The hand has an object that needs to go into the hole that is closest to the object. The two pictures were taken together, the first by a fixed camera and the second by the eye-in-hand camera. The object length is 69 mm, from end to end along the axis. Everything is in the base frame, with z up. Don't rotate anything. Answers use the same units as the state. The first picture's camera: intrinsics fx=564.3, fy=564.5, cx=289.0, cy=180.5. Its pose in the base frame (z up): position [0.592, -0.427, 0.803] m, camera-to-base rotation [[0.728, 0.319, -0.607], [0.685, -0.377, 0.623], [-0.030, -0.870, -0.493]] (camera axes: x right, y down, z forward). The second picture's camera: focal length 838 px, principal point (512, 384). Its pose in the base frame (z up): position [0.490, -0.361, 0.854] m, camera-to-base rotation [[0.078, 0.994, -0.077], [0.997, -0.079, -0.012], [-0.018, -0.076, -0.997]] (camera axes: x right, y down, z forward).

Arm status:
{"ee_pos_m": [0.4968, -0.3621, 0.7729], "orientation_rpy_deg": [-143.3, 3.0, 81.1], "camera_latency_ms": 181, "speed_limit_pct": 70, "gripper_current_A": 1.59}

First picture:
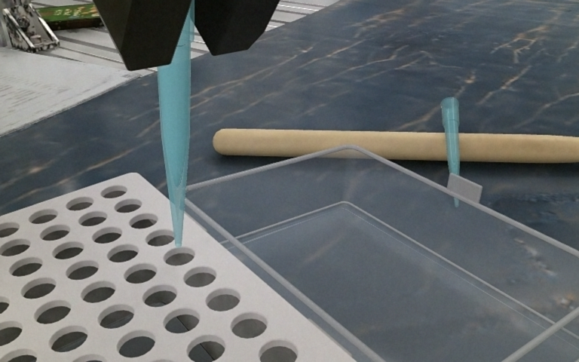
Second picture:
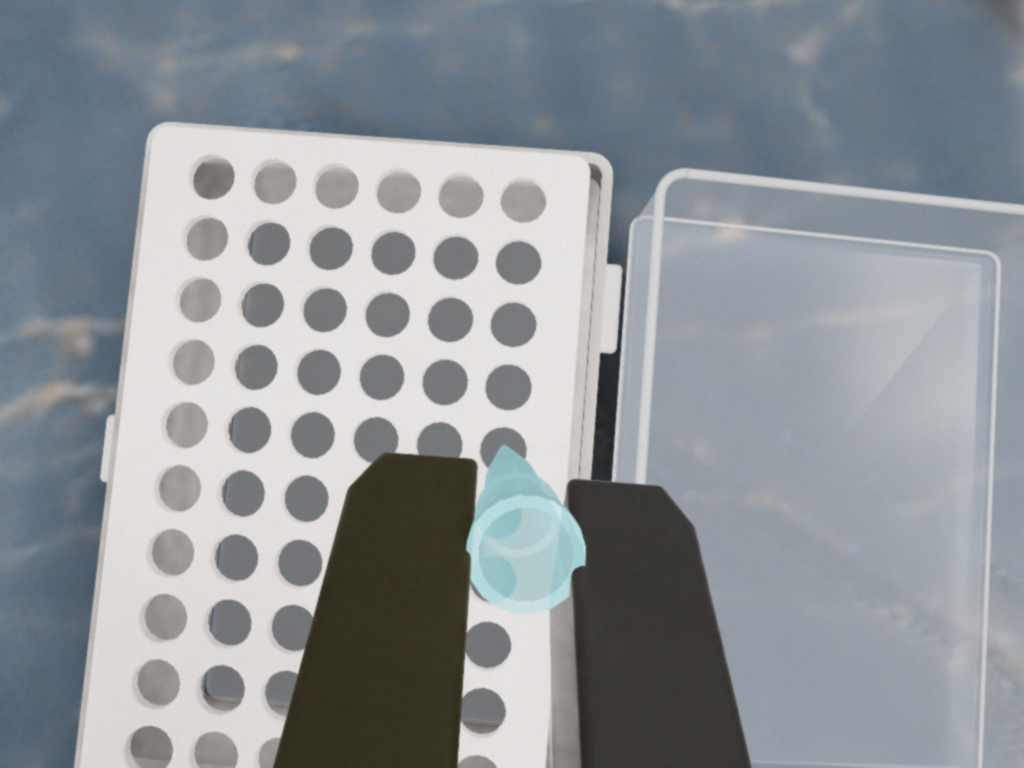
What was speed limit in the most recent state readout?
70%
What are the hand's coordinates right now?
[0.4968, -0.3621, 0.7729]
